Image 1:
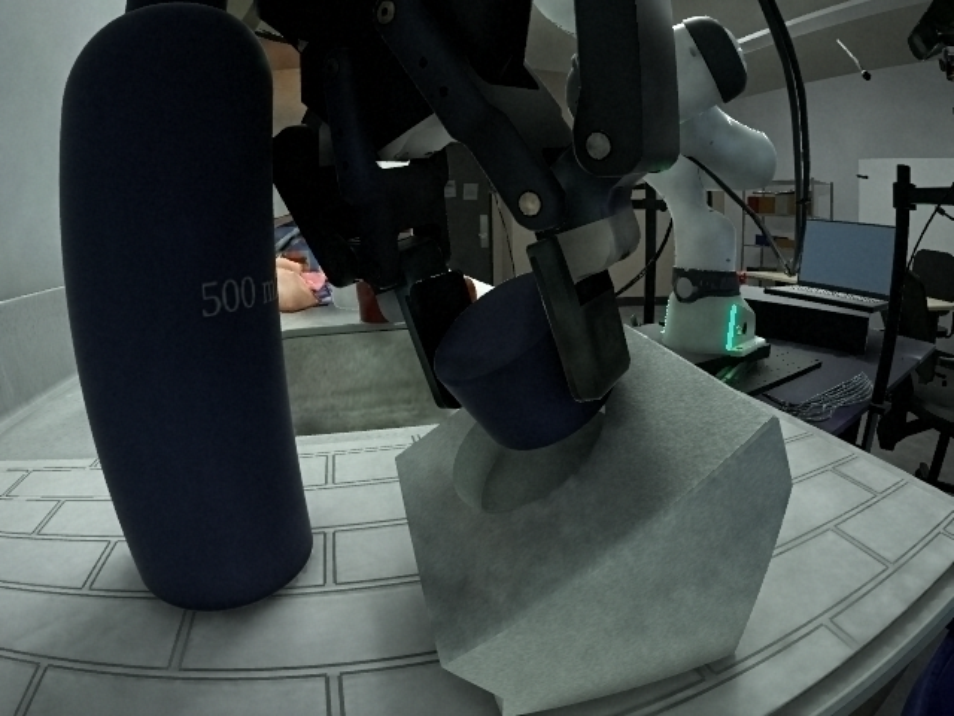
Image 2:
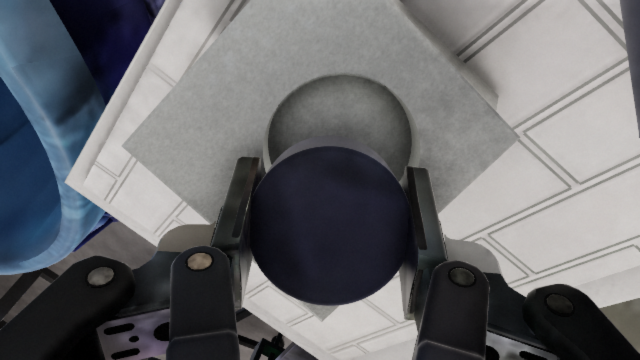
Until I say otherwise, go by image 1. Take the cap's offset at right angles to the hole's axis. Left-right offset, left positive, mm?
-13 mm

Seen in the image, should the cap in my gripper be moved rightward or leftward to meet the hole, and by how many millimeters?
Leftward, 13 mm

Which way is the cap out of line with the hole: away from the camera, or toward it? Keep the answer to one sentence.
It is out of line away from the camera.

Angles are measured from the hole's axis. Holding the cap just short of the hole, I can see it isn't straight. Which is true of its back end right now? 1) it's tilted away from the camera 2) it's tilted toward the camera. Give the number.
2
